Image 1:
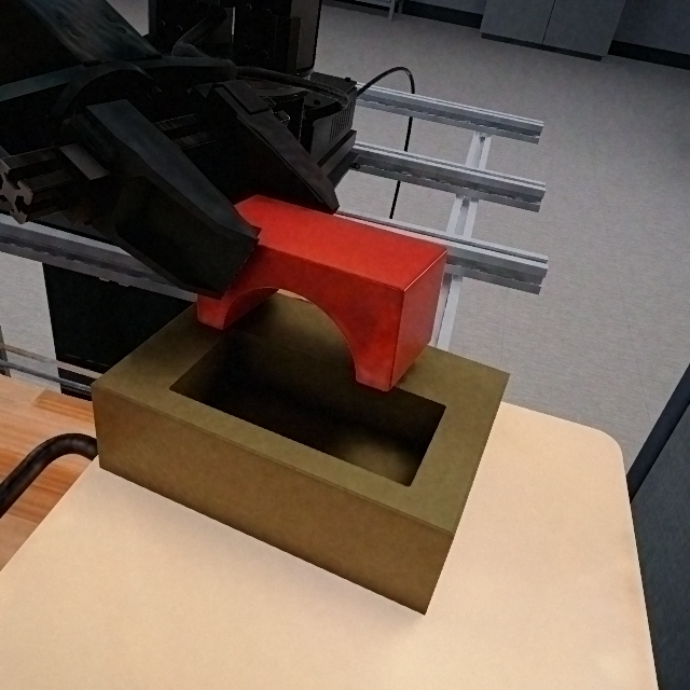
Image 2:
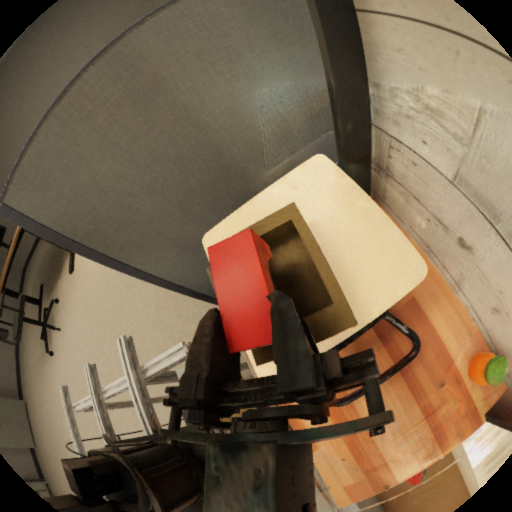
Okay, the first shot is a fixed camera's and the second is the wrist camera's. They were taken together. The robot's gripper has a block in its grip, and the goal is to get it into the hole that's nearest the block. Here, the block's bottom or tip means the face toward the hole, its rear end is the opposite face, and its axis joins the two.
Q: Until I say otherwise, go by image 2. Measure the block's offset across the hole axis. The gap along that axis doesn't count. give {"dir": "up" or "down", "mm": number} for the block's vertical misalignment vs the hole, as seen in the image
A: {"dir": "down", "mm": 17}
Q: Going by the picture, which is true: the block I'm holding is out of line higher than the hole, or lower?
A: lower
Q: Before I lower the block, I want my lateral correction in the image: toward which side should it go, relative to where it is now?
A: The right.
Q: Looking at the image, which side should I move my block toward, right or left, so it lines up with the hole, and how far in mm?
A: Right, 17 mm
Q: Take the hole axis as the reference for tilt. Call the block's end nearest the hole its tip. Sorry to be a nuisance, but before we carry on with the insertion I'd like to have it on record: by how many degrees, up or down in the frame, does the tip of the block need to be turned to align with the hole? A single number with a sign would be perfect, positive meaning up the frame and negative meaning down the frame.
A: -4°
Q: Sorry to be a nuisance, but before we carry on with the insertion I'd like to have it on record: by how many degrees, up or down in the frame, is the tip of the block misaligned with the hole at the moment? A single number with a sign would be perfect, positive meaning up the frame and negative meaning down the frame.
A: +4°
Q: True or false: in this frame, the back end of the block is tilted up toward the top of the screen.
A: False
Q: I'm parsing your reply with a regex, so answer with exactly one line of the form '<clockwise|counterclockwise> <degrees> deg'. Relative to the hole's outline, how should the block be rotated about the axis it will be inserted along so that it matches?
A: counterclockwise 6 deg
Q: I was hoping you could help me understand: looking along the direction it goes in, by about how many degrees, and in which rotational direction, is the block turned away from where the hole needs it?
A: 6° clockwise
